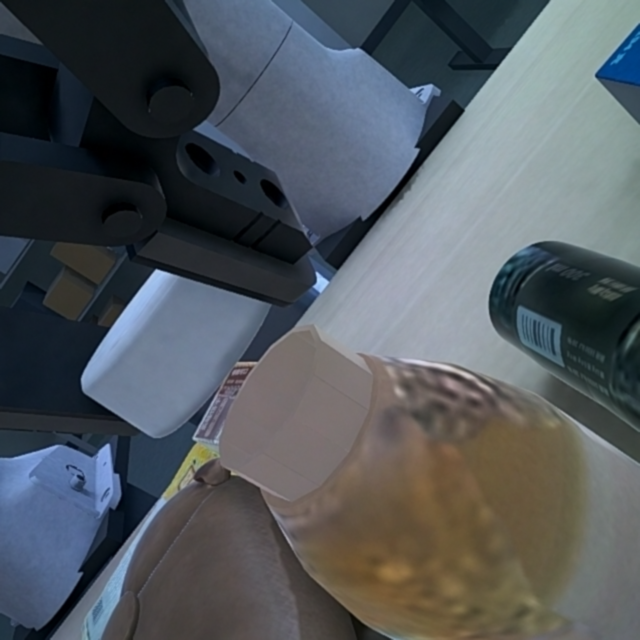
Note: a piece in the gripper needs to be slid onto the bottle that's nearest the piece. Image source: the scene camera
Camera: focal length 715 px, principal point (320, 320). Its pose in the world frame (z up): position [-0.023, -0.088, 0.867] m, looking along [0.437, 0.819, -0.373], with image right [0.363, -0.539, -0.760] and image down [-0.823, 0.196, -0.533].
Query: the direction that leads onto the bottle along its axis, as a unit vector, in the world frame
[0.00, 0.00, -1.00]

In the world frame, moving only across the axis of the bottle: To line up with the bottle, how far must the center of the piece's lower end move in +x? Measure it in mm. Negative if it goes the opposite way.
-0.9

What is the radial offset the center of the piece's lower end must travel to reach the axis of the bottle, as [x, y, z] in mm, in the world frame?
[-0.9, 1.5, 0.0]

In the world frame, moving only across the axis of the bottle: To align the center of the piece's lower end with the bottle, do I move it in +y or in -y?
+y

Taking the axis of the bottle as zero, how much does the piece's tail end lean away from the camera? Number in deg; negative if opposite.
4.4

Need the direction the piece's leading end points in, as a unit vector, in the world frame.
[-0.09, -0.05, -1.00]

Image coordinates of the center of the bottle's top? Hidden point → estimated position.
(266, 393)

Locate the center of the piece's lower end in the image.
(215, 352)

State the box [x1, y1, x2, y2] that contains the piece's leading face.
[152, 271, 280, 439]

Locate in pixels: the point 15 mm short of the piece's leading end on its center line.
(150, 305)

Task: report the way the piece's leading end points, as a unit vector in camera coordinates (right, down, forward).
[0.75, 0.59, 0.29]

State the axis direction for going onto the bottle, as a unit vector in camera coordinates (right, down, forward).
[0.76, 0.53, 0.37]

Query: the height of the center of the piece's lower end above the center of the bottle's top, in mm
13.8 mm

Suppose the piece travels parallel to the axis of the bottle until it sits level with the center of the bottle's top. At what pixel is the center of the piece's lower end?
(272, 388)
